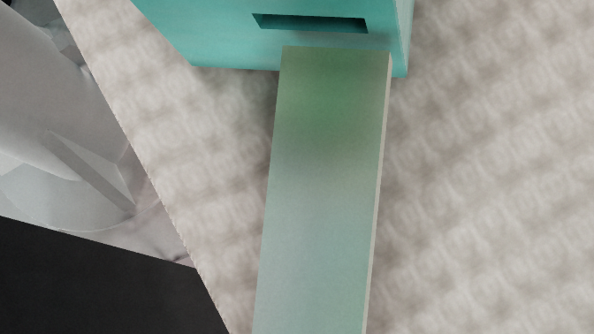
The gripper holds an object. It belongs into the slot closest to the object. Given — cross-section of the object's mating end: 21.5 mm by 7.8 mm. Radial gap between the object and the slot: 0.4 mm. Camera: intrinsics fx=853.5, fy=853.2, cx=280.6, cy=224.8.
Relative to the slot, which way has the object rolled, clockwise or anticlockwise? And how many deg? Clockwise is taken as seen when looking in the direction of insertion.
anticlockwise, 0.4 degrees

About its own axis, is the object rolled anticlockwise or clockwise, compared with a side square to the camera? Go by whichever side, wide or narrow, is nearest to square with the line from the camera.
anticlockwise

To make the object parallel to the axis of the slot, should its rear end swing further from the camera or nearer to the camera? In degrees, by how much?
nearer, 0.1 degrees

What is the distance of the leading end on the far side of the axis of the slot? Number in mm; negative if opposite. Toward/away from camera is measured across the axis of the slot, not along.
3.9

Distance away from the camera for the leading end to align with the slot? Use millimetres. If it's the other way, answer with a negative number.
-3.9

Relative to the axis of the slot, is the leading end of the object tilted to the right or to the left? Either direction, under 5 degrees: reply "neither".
neither

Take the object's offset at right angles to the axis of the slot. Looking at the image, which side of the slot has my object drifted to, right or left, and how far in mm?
Right, 6.1 mm

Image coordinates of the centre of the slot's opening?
x=310, y=23

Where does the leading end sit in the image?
x=338, y=53

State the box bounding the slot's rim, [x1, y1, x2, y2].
[251, 13, 368, 33]

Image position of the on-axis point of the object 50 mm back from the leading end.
x=313, y=300

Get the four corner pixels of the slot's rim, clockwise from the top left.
x=251, y=13, x=364, y=18, x=368, y=33, x=260, y=28

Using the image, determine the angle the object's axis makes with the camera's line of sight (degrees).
72.3 degrees

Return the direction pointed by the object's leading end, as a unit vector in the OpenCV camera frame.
[0.11, -0.99, 0.10]

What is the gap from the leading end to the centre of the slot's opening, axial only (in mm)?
4.2 mm

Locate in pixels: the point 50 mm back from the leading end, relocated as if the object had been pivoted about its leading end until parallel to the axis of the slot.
x=311, y=300

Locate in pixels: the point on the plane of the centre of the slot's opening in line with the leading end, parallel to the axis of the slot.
x=340, y=33
